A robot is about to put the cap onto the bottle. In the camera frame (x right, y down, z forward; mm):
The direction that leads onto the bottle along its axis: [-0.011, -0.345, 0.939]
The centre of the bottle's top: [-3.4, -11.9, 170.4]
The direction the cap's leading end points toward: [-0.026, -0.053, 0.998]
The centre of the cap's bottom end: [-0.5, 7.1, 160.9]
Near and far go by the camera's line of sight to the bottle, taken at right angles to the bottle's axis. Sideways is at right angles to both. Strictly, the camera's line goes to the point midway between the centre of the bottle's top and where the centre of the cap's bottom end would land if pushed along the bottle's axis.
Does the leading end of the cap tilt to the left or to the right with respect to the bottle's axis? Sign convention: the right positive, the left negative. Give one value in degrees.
-1
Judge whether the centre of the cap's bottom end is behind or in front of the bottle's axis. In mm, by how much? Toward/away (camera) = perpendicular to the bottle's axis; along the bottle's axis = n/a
behind, 14.5 mm
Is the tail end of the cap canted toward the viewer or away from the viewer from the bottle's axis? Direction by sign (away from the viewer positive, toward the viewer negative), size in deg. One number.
-17
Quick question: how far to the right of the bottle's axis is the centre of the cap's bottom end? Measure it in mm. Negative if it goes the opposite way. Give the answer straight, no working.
2.8
